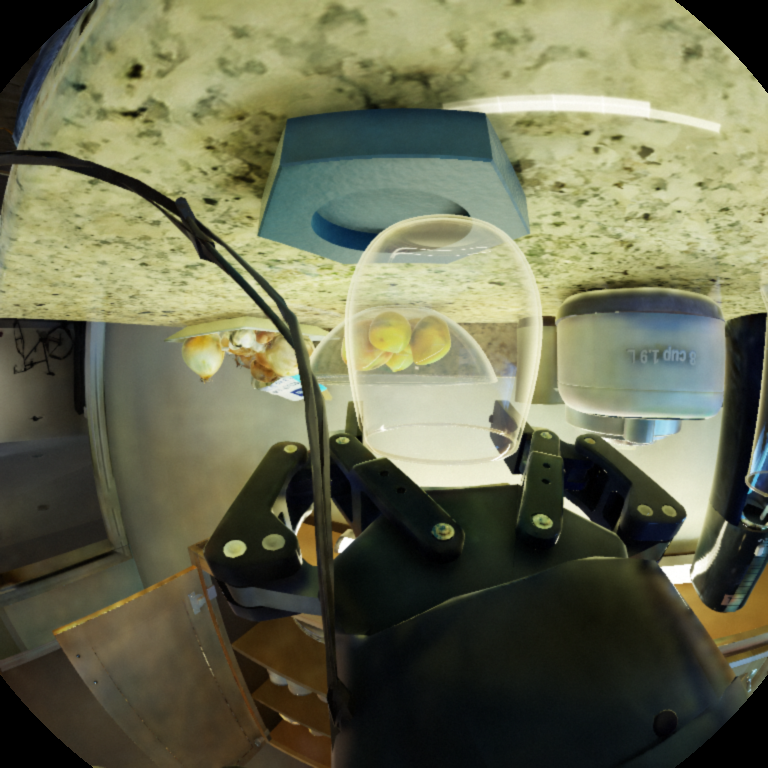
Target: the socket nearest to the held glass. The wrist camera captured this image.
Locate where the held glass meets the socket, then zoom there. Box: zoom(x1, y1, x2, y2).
zoom(250, 60, 710, 520)
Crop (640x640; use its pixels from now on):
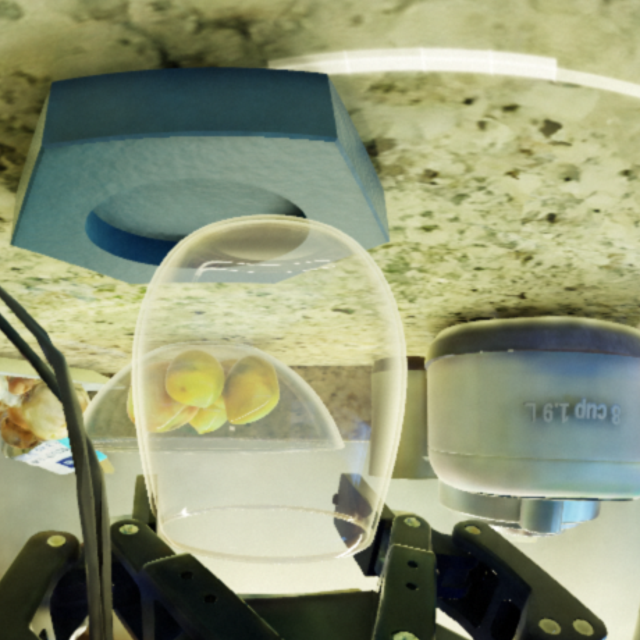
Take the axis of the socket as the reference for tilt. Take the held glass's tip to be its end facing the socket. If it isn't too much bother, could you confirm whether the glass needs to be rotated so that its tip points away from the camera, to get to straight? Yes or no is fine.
Yes
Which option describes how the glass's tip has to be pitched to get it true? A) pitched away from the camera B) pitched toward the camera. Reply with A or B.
A
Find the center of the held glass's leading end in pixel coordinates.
(268, 242)
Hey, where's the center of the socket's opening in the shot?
(197, 232)
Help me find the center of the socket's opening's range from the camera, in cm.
15.1 cm
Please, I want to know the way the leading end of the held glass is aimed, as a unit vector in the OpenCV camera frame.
[0.01, -1.00, -0.09]
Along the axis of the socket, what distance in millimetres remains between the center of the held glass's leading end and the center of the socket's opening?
2.8 mm
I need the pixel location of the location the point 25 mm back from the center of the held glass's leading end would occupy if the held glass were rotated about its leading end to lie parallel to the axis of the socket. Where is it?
(270, 317)
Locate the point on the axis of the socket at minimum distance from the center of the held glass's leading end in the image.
(197, 240)
